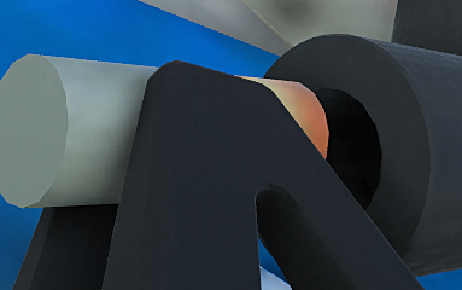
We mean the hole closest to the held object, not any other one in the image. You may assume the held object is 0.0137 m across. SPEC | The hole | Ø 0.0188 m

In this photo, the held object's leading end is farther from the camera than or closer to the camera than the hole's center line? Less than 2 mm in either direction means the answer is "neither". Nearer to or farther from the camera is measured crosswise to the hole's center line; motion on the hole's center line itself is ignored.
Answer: closer

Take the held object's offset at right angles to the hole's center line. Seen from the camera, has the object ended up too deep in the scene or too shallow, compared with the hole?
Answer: Too shallow

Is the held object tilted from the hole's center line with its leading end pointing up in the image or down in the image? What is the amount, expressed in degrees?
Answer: 0°

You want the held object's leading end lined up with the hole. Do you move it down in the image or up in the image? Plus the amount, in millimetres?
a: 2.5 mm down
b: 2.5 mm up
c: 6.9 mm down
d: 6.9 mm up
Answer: a

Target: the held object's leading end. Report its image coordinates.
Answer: (285, 136)

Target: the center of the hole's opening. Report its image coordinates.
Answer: (324, 157)

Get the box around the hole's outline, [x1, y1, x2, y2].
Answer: [274, 88, 381, 228]

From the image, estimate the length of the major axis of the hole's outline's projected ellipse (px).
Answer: 140 px

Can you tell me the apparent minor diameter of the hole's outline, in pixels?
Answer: 106 px

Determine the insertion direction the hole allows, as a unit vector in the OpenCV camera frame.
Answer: [0.67, 0.15, 0.73]

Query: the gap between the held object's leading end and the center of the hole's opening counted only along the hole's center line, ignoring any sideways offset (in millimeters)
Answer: 12.1 mm

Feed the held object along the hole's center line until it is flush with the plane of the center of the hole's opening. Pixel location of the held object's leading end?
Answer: (345, 139)
